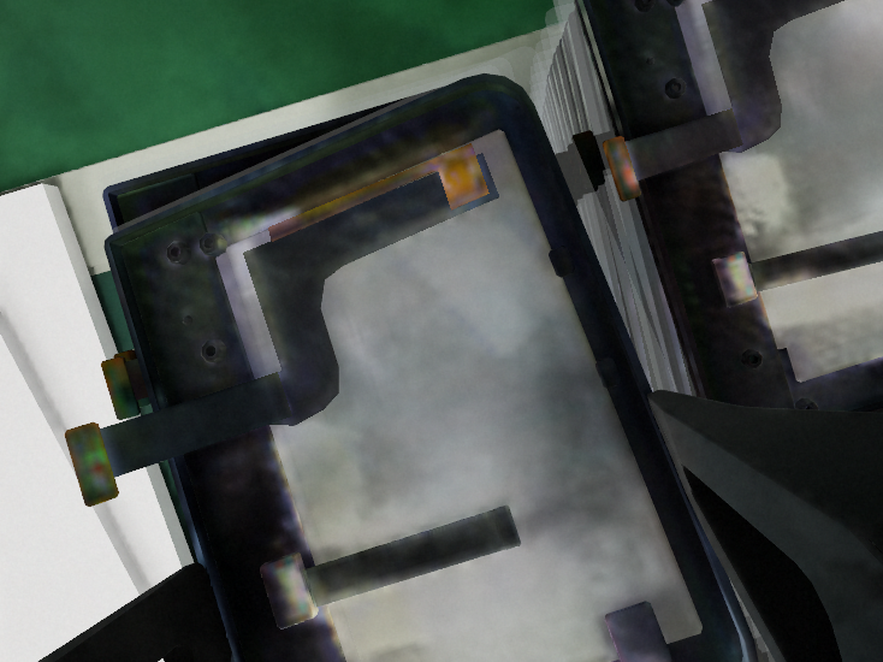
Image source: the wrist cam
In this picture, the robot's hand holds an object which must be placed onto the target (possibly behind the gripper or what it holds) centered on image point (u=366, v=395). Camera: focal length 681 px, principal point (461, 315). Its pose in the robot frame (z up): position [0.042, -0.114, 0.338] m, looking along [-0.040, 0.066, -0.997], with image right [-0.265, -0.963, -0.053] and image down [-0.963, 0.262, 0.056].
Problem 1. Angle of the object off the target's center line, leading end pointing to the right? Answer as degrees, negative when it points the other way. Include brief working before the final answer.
Leading end at (413, 440)
20 mm back along its center line: (384, 451)
If it were straight, that would be at (398, 468)
The difference has a component of 13.9 px to the left
At about 5.96 px/mm, that's 13.9 / 5.96 = 2.3 mm
Its tail end leans asin(2.3 / 20) = 7° that way, so its leading end points to the right
=> +7
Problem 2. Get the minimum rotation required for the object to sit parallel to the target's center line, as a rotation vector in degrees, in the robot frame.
[4, -10, 0]
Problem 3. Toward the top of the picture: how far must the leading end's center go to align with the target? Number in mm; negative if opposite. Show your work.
Leading end at (413, 440), target at (366, 395)
Gap along the axis ≈ 17.7 mm
Pushed straight on, it lands at (422, 421)
Its miss has a component of 24.6 px toward the bottom of the picture
Scale that way ≈ 4.47 px/mm
Offset = 24.6 / 4.47 = 5.5 mm
=> +5.5
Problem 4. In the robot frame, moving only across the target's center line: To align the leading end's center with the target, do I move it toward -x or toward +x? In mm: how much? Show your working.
Move to the right ≈ -12.6 mm, along [-0.27, -0.96, 0.00]
Move toward the bottom of the picture ≈ -5.5 mm, along [-0.96, 0.27, 0.00]
x: -12.6 × -0.27 + -5.5 × -0.96 = 8.7 mm
=> +x, 8.7 mm
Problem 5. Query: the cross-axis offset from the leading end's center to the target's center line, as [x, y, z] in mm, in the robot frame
[8.7, 10.7, 0.0]
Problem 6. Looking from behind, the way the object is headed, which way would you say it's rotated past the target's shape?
Counterclockwise.
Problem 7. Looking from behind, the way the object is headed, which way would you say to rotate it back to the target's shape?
Clockwise.
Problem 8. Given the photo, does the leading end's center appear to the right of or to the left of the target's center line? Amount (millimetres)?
right, 12.6 mm
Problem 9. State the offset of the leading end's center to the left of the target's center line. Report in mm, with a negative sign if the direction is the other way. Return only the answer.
-12.6
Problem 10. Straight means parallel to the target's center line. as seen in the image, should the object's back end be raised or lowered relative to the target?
it should be lowered.
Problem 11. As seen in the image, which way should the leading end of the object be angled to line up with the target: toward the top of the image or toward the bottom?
top
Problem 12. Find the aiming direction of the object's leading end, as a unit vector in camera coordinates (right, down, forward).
[0.17, 0.09, 0.98]
